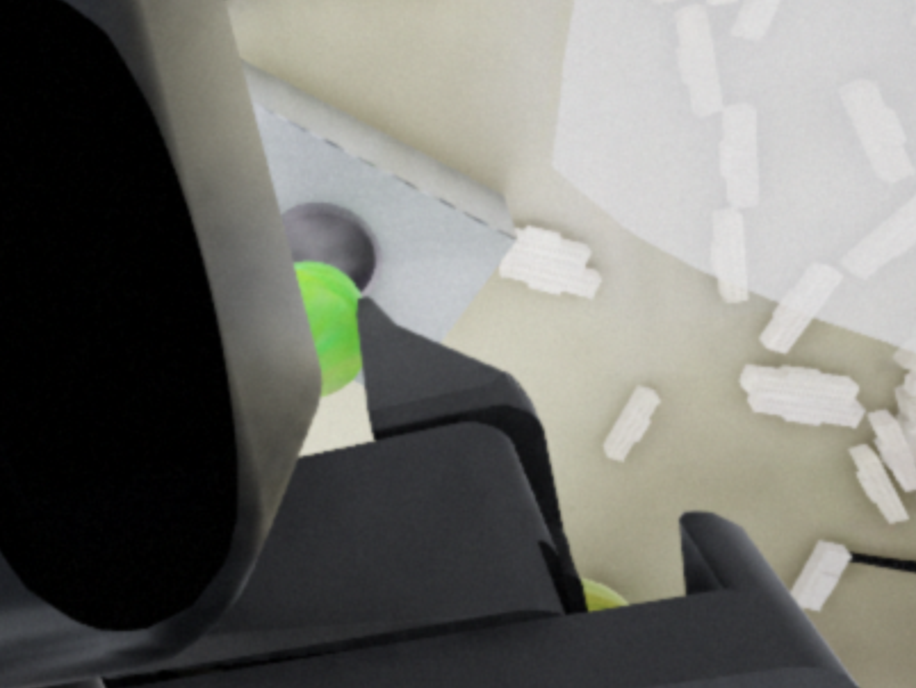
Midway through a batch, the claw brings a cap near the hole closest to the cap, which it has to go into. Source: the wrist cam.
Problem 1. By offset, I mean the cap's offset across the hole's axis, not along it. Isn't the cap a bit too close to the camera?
No

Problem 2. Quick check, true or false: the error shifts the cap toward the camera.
False

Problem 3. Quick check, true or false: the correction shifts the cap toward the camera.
True

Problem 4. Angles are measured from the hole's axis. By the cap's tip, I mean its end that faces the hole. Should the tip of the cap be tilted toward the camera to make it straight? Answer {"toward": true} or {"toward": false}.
{"toward": true}

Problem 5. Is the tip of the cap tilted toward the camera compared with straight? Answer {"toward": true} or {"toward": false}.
{"toward": false}

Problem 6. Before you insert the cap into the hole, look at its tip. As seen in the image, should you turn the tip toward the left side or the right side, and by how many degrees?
The right side, 5 degrees

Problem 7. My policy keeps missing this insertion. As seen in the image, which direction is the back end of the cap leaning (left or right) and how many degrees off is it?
Right, 5 degrees

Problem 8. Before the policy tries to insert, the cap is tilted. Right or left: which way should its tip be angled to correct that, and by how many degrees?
Right, 5 degrees
